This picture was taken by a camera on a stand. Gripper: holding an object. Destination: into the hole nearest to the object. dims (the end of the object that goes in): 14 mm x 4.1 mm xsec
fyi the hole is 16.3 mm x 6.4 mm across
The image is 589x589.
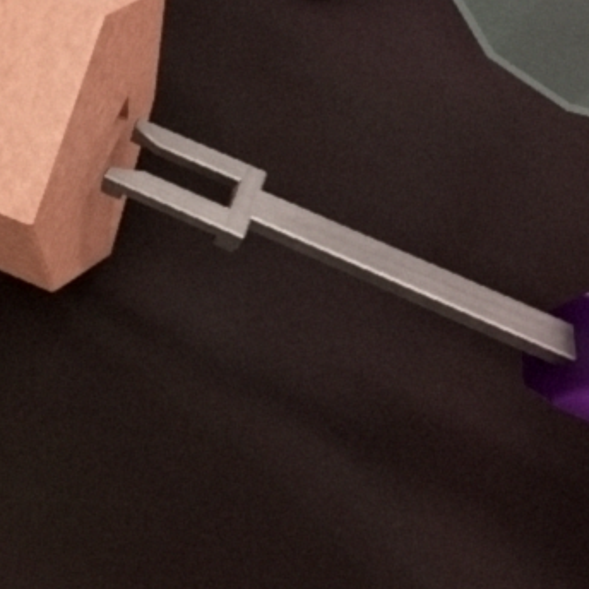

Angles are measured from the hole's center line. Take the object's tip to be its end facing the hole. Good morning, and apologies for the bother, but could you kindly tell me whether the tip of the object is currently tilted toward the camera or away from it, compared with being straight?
Toward
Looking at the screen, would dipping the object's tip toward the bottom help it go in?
Yes
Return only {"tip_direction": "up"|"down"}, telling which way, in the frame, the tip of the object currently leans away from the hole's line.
{"tip_direction": "up"}
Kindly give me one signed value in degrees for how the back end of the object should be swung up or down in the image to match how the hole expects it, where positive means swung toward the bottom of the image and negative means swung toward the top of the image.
-3.2°
